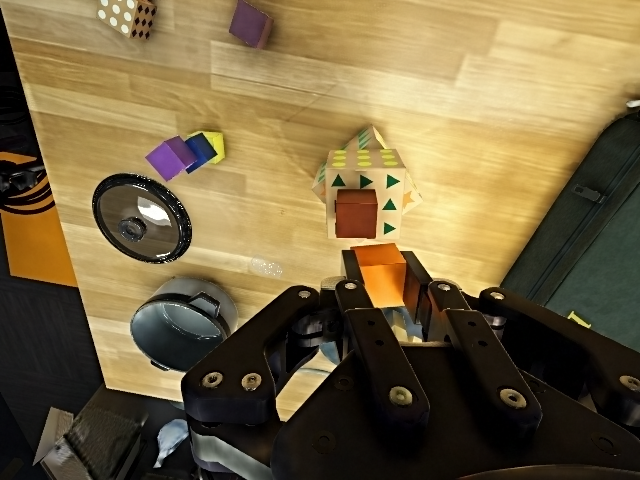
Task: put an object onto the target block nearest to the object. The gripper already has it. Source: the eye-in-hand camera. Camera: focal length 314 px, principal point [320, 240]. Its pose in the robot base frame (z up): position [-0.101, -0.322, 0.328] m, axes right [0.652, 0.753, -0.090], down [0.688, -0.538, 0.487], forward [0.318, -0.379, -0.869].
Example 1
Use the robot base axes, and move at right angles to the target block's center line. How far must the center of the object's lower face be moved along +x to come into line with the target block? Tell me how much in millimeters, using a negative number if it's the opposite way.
-18.2
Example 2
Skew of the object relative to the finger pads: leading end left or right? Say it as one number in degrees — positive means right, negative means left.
0
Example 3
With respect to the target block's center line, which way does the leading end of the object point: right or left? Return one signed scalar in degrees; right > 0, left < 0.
-6
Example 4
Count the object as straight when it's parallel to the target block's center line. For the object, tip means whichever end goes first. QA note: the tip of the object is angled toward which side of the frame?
Left
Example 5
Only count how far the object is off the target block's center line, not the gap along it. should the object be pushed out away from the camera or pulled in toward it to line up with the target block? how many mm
pulled in toward the camera, 16.4 mm
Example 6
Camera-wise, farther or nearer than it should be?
Farther
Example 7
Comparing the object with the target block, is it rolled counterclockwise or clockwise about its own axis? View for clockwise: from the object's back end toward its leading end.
Counterclockwise
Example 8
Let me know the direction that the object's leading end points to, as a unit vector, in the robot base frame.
[0.03, -0.15, -0.99]
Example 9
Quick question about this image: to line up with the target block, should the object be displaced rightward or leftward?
It should be displaced leftward.
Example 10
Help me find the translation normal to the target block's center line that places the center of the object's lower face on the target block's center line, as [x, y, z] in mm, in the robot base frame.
[-18.2, 2.2, 0.0]
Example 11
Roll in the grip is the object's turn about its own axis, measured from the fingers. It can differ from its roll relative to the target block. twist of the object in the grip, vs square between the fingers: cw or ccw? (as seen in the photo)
ccw
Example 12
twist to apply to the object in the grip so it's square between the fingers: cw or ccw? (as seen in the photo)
cw
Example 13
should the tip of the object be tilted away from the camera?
no
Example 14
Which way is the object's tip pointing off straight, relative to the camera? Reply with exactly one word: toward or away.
away
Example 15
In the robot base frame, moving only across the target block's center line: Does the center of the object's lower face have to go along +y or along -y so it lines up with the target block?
+y
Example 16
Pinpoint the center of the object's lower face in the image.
[373, 264]
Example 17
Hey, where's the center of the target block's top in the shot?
[356, 221]
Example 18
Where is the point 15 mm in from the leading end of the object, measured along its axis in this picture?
[377, 276]
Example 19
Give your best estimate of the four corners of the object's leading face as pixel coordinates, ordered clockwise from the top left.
[350, 246], [394, 242], [395, 281], [352, 285]
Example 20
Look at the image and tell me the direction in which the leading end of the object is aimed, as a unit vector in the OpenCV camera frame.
[-0.01, -0.38, 0.93]
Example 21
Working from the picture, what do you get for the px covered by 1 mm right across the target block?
1.6
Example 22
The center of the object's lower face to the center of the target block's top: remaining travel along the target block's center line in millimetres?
24.9 mm
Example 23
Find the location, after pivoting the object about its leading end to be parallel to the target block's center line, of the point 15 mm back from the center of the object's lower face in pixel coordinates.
[374, 279]
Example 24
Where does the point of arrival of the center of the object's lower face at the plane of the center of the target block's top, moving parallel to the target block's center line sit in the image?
[370, 243]
